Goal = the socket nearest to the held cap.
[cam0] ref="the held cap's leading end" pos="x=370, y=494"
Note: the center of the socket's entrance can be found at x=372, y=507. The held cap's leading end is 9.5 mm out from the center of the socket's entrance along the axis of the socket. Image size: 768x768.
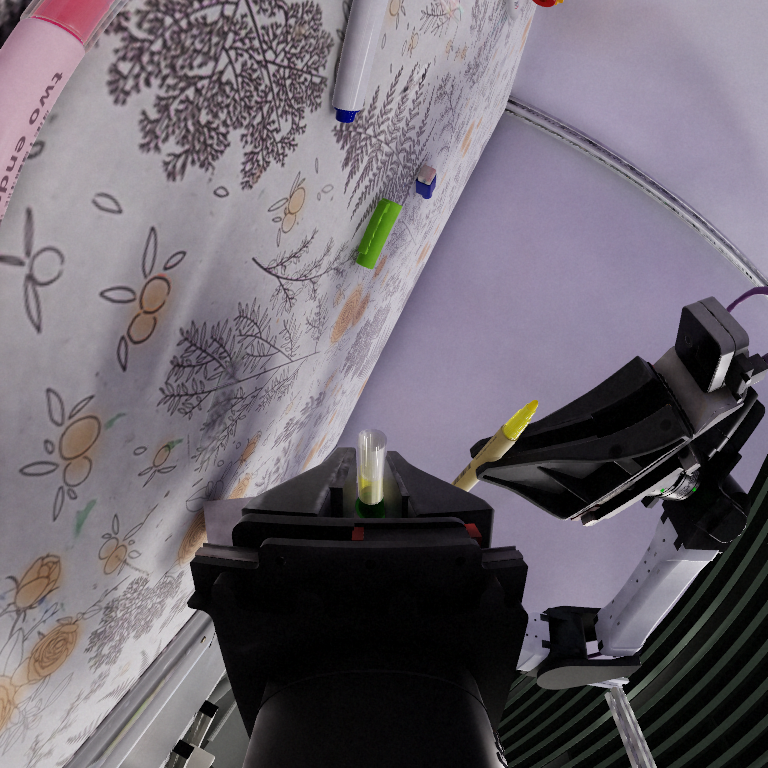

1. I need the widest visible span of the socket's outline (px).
28 px
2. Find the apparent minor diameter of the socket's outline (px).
25 px
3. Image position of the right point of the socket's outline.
x=385, y=509
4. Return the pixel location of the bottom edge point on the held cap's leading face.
x=370, y=504
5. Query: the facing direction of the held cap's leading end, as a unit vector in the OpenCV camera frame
[-0.03, 0.79, 0.62]
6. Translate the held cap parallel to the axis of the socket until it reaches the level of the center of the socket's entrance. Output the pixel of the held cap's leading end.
x=366, y=502
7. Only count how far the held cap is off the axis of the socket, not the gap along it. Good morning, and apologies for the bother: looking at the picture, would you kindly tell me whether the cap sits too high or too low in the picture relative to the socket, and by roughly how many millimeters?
Too high, by 3 mm
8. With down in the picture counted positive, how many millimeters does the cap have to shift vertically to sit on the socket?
3 mm
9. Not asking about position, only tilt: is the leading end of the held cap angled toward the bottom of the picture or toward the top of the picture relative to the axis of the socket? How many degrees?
Down, 10°
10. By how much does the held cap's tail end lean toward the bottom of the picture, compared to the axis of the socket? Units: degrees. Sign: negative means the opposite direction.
-10
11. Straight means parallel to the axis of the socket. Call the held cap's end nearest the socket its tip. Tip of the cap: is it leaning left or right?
Right.
